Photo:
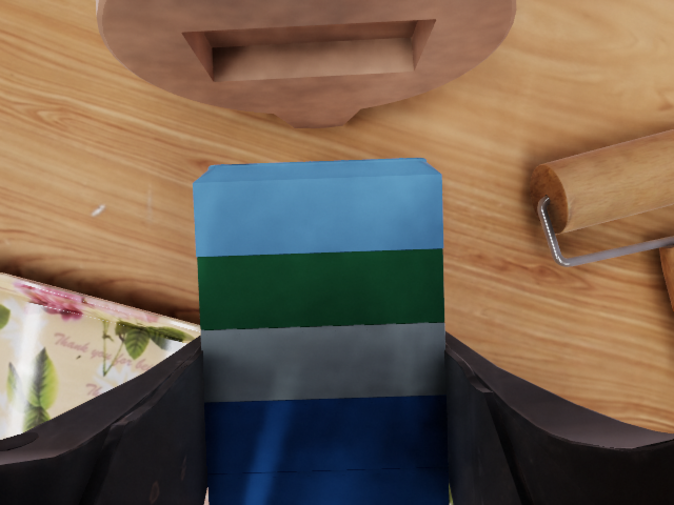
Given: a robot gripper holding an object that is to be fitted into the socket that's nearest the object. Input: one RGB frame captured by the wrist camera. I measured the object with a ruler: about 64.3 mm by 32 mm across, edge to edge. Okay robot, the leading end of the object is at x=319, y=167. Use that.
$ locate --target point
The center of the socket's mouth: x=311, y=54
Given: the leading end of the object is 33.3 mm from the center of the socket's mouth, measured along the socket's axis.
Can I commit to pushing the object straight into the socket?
No. Tilt the object's tail end 4 degrees nearer to the camera, pivoting on its leading end. Then slide it straight in.
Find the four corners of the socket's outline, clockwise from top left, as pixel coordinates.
x=180, y=32, x=436, y=19, x=414, y=71, x=213, y=82
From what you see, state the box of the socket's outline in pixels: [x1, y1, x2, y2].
[180, 19, 436, 82]
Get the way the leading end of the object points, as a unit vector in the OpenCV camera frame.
[-0.03, -1.00, -0.04]
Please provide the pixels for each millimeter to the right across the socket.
3.4
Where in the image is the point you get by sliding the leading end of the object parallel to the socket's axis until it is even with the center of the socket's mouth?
x=312, y=54
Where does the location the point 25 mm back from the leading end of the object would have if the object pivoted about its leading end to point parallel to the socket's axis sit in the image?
x=323, y=253
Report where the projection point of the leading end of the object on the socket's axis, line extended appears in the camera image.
x=318, y=167
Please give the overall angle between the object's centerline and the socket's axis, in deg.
4 degrees
